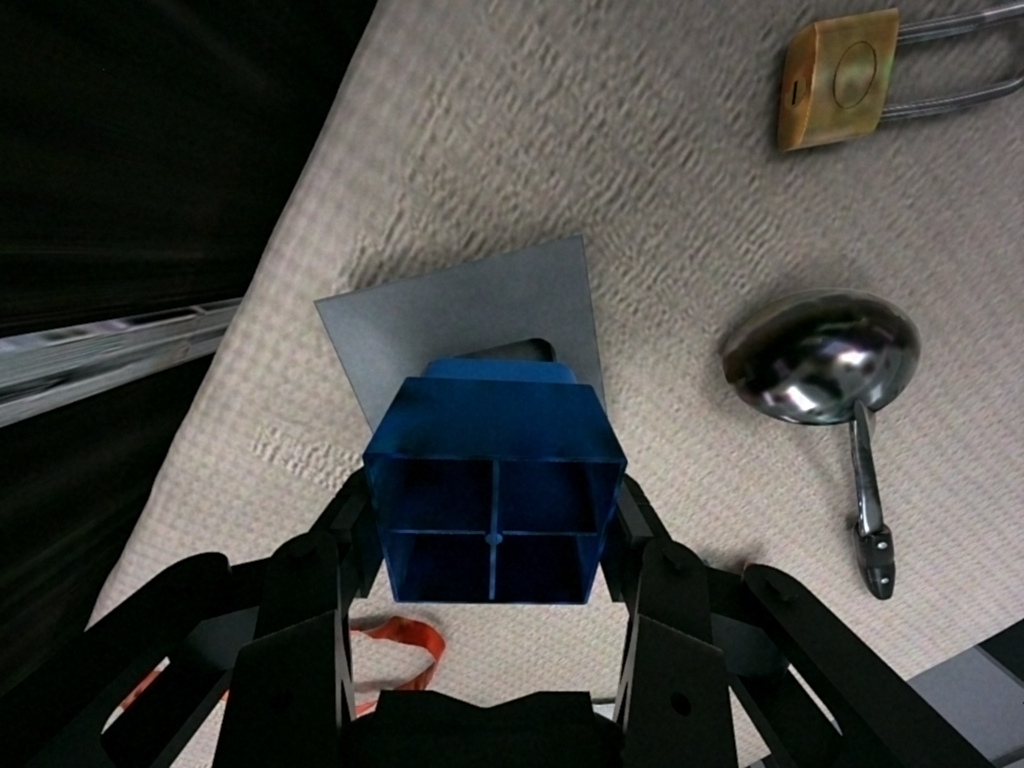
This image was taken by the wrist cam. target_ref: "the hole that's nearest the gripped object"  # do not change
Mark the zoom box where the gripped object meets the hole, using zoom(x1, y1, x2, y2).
zoom(350, 280, 650, 580)
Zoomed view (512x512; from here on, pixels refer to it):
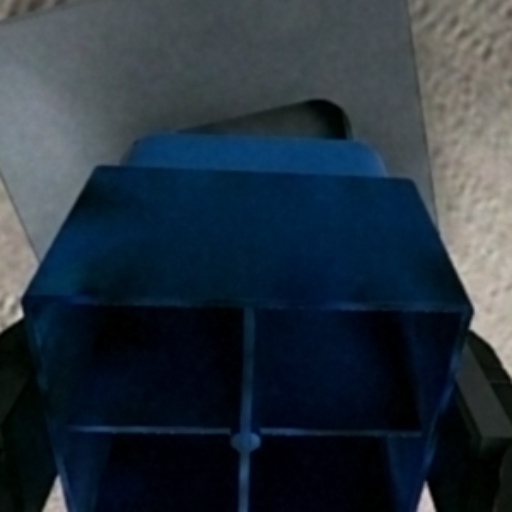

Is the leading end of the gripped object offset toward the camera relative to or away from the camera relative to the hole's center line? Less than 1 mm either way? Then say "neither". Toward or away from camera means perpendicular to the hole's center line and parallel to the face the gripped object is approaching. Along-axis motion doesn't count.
neither

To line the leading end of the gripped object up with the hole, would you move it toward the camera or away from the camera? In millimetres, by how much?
Toward, 0.1 mm

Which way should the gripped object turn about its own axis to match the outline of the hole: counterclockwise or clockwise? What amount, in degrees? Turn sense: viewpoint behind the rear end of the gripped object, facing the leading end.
Counterclockwise, 16°

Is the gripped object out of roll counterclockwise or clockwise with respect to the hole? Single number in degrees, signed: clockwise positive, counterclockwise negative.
16

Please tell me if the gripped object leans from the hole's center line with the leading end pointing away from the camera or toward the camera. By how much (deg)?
Toward, 7°

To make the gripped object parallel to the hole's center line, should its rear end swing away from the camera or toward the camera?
Toward
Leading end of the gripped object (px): (253, 245)
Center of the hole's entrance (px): (255, 227)
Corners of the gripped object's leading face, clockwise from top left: (125, 130), (388, 141), (357, 338), (143, 332)
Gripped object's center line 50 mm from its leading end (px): (246, 414)
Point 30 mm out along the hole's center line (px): (254, 289)
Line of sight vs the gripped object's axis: 36°
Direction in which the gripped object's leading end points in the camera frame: [-0.01, -0.48, 0.88]
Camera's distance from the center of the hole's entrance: 15.1 cm
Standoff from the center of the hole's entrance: 10.0 mm
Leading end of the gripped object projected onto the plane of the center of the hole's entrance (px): (254, 228)
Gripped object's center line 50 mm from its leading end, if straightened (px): (251, 387)
